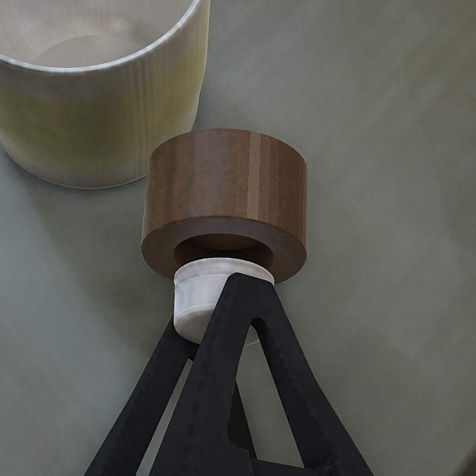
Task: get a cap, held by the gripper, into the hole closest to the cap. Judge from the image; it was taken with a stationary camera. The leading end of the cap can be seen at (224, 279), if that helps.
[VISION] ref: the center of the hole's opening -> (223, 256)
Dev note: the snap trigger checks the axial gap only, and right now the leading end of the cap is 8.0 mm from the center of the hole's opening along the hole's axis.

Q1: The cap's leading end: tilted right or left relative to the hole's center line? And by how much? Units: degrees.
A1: 0°
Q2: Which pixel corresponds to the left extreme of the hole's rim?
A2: (173, 254)
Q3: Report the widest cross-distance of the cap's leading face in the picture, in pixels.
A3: 100 px
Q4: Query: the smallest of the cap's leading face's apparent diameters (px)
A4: 43 px
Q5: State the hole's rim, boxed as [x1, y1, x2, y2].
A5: [173, 233, 274, 278]
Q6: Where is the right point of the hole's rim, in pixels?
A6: (274, 259)
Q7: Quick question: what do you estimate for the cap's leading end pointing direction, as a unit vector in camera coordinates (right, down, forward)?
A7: [0.03, -0.89, 0.45]
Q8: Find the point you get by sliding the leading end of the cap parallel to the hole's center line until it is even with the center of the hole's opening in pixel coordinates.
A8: (225, 256)
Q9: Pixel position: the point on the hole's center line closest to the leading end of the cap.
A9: (222, 279)
